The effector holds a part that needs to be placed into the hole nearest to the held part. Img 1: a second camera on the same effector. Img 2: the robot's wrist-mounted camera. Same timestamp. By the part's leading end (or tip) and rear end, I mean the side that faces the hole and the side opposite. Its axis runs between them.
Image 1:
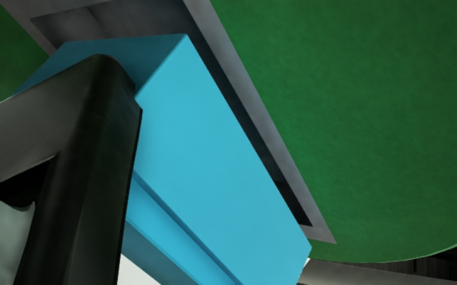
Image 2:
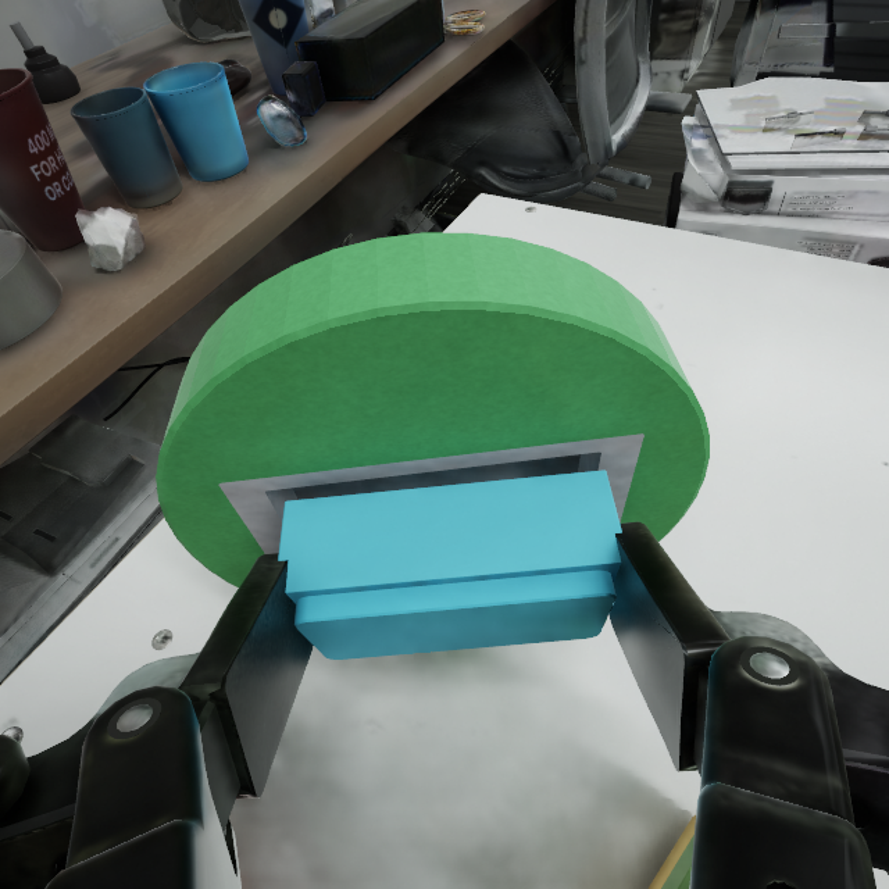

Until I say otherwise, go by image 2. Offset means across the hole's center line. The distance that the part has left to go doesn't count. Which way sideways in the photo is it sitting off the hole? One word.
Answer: right

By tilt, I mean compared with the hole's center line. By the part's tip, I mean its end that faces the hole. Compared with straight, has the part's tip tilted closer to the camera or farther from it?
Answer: Closer to the camera.

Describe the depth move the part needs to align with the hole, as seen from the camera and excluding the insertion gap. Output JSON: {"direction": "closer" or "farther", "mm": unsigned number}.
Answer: {"direction": "farther", "mm": 4.5}

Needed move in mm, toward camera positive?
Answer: -4.5 mm

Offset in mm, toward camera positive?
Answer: 4.5 mm
